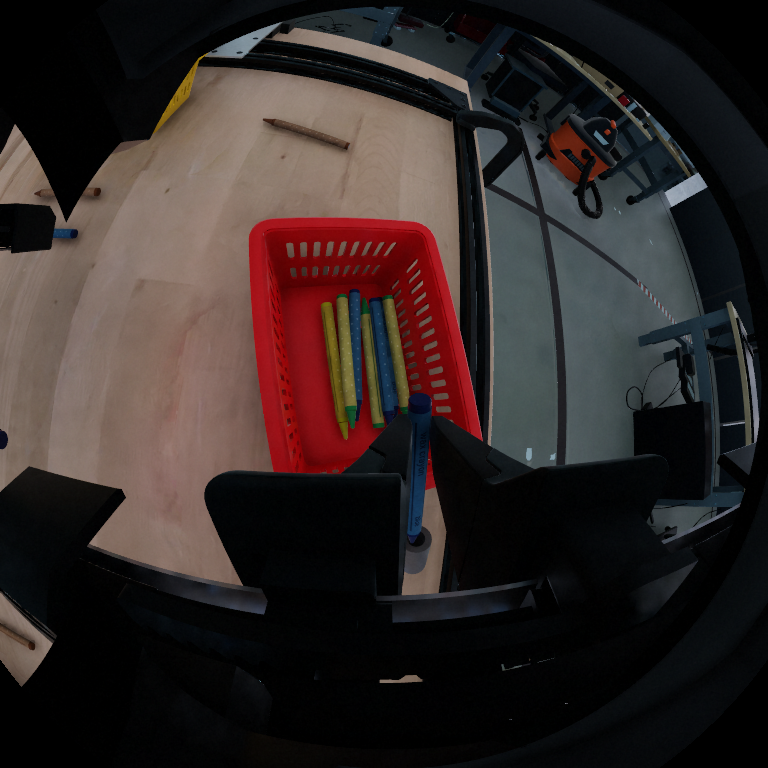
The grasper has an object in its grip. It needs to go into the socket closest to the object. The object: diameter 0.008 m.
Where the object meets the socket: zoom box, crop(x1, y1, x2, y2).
crop(360, 500, 460, 600)
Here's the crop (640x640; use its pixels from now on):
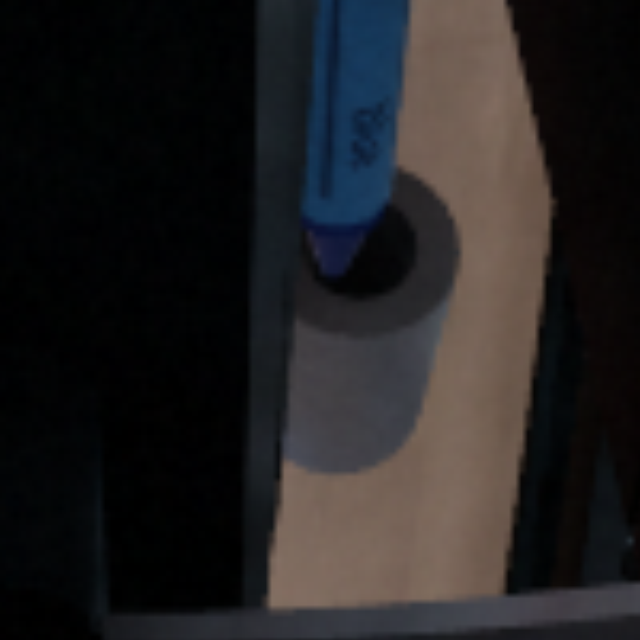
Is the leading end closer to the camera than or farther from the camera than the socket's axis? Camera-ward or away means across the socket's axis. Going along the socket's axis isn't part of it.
closer
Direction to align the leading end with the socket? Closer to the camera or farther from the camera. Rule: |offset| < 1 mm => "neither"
farther
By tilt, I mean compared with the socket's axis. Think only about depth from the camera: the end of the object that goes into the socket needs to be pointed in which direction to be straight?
Away from the camera
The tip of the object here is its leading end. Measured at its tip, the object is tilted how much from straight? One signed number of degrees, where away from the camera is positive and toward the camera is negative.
-6°
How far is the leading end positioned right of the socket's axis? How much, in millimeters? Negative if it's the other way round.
-1.9
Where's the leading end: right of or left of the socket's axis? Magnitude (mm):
left, 1.9 mm
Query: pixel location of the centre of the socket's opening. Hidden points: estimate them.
[359, 247]
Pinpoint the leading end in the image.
[333, 268]
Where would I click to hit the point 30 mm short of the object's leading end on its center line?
[347, 66]
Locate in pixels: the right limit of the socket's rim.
[417, 253]
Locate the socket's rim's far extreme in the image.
[366, 196]
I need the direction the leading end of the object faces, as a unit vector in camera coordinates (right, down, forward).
[0.03, 0.83, 0.55]
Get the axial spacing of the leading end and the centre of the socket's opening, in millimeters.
1.8 mm
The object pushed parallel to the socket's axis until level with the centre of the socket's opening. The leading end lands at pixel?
[332, 276]
